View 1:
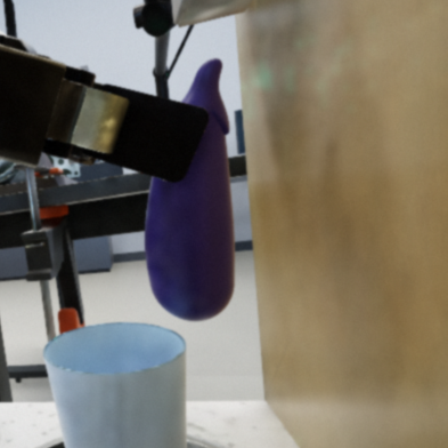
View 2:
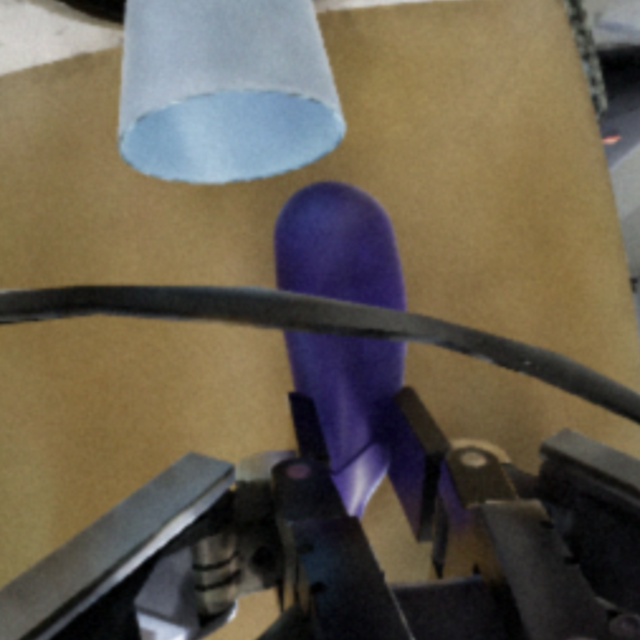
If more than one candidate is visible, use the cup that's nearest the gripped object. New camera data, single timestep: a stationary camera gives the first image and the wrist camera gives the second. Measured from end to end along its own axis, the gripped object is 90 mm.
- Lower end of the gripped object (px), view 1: (193,319)
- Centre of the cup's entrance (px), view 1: (111,344)
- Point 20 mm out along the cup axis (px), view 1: (104,288)
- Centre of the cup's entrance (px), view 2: (232,142)
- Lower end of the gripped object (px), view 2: (325,182)
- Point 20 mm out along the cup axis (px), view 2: (240,231)
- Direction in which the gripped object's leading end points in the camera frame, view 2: [-0.10, -0.99, 0.02]
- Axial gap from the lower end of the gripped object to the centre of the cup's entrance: 1 mm
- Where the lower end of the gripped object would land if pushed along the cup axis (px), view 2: (324,178)
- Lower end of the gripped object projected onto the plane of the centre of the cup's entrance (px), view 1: (193,322)
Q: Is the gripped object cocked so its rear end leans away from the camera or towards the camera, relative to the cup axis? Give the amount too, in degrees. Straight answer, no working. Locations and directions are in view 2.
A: Away, 4.6 deg
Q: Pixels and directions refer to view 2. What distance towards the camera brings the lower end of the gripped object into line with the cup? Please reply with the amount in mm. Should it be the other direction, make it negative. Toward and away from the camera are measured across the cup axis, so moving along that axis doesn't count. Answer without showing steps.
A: +29
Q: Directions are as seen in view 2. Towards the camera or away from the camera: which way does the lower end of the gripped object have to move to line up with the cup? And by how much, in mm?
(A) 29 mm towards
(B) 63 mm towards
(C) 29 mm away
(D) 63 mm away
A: A
